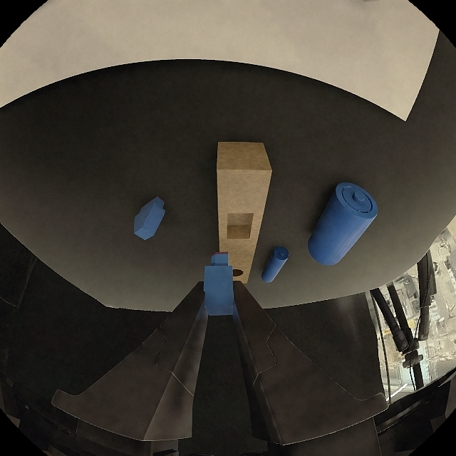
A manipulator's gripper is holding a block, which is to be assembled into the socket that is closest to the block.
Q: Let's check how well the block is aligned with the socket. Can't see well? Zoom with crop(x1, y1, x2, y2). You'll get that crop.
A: crop(120, 170, 300, 350)
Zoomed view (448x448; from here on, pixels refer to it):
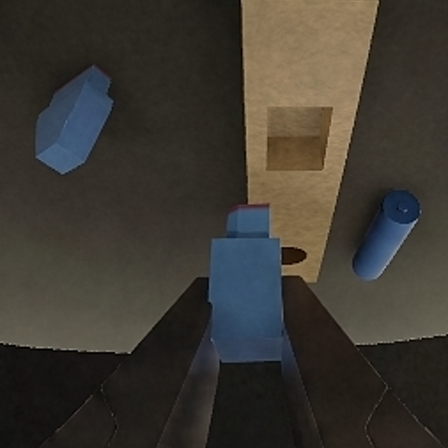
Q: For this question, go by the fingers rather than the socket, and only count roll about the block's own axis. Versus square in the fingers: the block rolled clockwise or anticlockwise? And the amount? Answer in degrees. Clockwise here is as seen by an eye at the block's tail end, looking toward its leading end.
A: 2.0° anticlockwise
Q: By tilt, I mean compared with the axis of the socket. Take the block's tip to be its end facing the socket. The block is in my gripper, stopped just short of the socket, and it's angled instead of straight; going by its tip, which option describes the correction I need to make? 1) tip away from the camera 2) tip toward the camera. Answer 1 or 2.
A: 1
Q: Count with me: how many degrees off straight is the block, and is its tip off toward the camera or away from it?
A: 2.7 degrees, toward the camera.
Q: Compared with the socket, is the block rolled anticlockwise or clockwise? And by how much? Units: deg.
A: 2.9° anticlockwise
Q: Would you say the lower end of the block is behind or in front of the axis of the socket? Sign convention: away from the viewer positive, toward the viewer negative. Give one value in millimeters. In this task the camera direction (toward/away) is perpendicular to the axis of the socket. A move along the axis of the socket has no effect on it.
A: +3
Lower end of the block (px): (250, 223)
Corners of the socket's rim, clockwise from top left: (267, 106), (333, 106), (322, 170), (266, 171)
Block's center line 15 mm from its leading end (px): (250, 292)
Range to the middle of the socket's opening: 11.2 cm
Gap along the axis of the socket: 19 mm
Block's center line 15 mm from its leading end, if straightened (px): (250, 290)
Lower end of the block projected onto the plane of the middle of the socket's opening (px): (251, 149)
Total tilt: 2.7°
